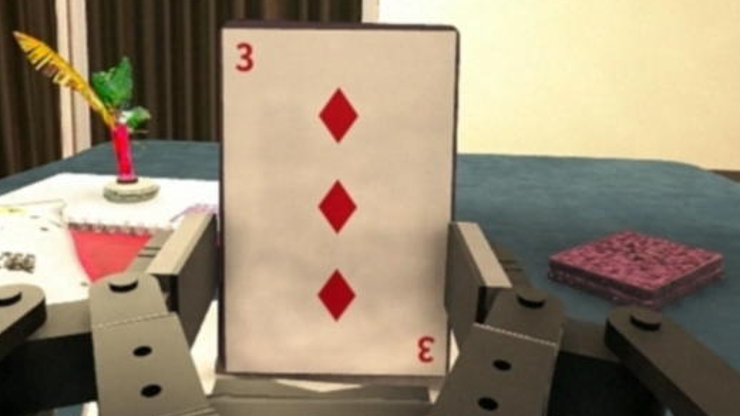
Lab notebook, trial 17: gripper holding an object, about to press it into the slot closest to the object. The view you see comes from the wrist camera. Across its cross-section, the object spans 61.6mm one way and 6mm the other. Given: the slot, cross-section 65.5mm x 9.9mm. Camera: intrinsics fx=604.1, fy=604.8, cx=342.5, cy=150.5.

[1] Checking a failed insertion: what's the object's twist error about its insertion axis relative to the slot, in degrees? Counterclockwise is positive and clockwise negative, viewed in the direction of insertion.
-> 5°
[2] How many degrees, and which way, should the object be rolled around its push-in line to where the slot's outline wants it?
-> 5° clockwise.
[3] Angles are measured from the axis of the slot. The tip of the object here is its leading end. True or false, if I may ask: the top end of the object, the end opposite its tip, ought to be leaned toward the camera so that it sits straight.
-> True
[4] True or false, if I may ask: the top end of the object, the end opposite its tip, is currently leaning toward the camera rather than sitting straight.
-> False
